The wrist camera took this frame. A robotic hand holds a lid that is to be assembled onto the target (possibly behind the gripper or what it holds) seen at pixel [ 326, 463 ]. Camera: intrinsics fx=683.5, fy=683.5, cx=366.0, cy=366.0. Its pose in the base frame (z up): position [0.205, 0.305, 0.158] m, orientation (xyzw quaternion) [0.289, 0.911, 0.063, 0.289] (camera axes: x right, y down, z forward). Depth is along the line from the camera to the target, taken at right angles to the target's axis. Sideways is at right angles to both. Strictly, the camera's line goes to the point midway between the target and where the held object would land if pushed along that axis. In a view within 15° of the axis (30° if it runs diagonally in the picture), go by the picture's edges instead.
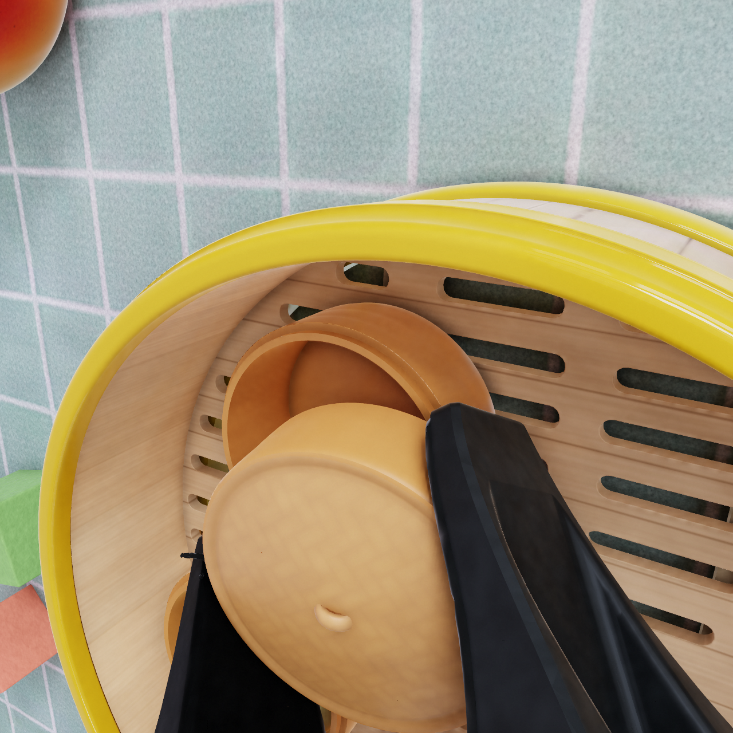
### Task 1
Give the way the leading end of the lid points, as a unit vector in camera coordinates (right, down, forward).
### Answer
[0.42, -0.39, 0.82]
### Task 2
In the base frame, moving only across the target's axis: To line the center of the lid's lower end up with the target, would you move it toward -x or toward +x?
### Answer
+x
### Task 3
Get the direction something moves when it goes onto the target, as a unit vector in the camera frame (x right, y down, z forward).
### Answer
[0.49, -0.28, 0.83]
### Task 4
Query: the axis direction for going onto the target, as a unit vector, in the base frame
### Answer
[0.00, 0.00, -1.00]
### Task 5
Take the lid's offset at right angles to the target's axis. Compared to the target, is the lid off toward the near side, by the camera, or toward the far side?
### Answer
Toward the near side, 5.1 mm.
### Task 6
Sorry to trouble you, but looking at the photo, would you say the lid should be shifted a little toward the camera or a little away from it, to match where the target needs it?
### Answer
away
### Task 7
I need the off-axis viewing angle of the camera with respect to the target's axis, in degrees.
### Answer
42°
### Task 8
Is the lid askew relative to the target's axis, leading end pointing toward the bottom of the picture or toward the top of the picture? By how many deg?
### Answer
up, 7°
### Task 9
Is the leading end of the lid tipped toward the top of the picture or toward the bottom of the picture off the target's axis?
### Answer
up
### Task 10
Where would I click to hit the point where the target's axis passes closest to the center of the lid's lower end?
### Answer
(305, 479)
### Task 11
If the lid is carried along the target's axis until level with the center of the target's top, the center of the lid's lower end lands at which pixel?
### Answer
(400, 523)
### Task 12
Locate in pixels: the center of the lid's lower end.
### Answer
(383, 541)
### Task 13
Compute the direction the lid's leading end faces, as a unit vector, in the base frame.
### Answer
[-0.01, -0.13, -0.99]
